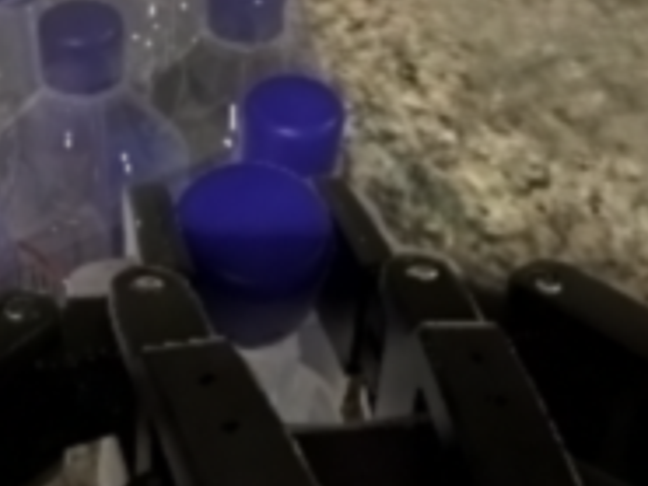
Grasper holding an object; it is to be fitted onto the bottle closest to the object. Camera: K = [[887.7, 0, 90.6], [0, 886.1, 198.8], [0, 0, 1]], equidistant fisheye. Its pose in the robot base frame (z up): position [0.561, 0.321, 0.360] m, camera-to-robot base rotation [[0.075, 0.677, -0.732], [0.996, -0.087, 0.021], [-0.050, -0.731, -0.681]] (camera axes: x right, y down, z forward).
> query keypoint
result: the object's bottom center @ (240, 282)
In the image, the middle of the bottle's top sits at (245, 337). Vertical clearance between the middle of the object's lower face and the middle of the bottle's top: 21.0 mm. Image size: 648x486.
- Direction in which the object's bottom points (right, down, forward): [0.00, 0.61, 0.80]
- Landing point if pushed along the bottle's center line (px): (232, 349)
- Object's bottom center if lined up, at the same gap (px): (254, 269)
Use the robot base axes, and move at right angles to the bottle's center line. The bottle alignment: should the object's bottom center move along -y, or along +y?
+y
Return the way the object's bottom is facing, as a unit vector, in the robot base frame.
[-0.17, -0.04, -0.98]
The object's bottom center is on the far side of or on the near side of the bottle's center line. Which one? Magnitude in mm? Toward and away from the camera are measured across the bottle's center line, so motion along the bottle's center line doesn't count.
Near side, 3.5 mm
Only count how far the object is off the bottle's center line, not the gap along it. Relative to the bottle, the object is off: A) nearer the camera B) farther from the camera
A
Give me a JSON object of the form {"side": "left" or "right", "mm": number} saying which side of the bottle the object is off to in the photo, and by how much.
{"side": "left", "mm": 2.4}
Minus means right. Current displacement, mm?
2.4 mm
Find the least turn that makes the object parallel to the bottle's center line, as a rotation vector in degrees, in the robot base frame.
[2, -10, 0]
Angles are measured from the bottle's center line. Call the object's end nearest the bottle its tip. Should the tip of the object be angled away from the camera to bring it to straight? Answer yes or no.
no
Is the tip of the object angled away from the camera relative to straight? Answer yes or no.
yes
